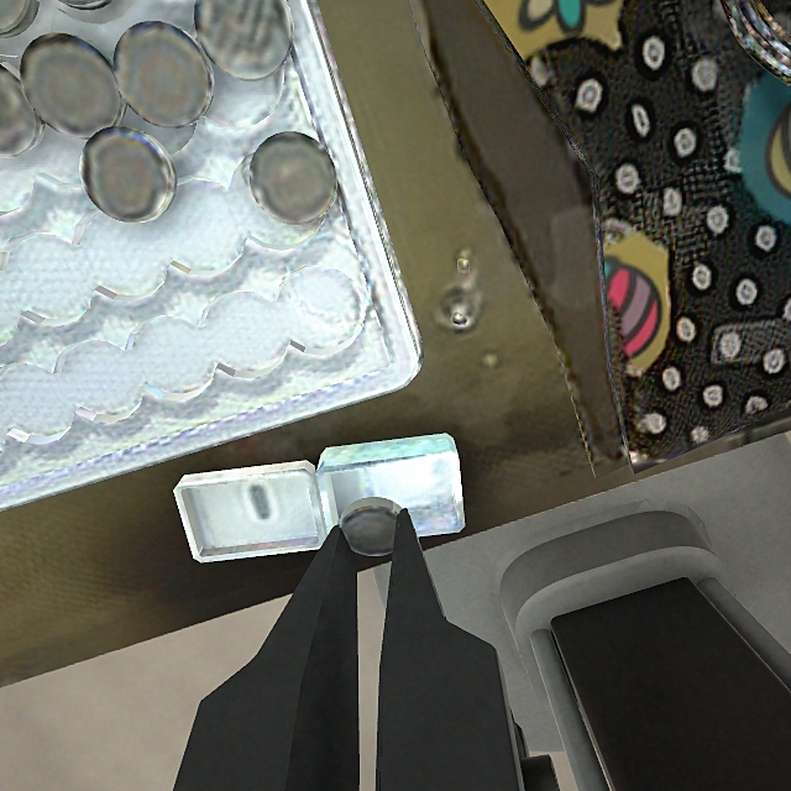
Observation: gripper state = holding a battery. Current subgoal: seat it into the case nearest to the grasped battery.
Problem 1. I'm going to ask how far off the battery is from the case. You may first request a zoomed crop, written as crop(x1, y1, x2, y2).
crop(210, 310, 510, 610)
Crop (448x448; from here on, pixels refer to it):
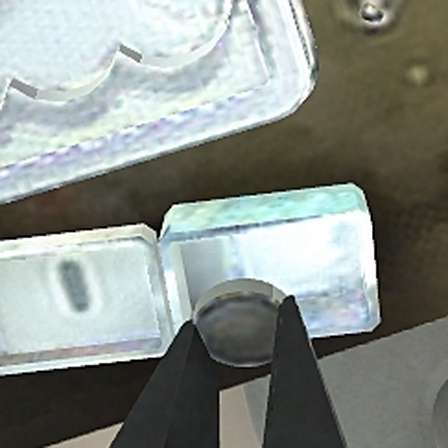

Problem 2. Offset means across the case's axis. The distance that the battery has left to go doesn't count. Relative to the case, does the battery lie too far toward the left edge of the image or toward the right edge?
It lies too far toward the left edge.

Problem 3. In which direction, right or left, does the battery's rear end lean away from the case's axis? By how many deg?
Left, 0.3°

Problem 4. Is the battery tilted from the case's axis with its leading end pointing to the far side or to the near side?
Near side

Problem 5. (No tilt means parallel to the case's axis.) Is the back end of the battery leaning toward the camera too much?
No

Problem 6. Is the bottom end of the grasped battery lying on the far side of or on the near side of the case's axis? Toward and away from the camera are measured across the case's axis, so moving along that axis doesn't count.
Near side

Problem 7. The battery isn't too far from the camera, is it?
No, it isn't.
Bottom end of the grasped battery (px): (245, 312)
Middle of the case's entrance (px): (271, 283)
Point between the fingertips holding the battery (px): (249, 312)
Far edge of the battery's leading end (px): (245, 348)
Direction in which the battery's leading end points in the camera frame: [-0.01, -0.52, 0.85]
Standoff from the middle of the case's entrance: 13.1 mm
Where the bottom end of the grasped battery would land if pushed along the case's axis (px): (247, 256)
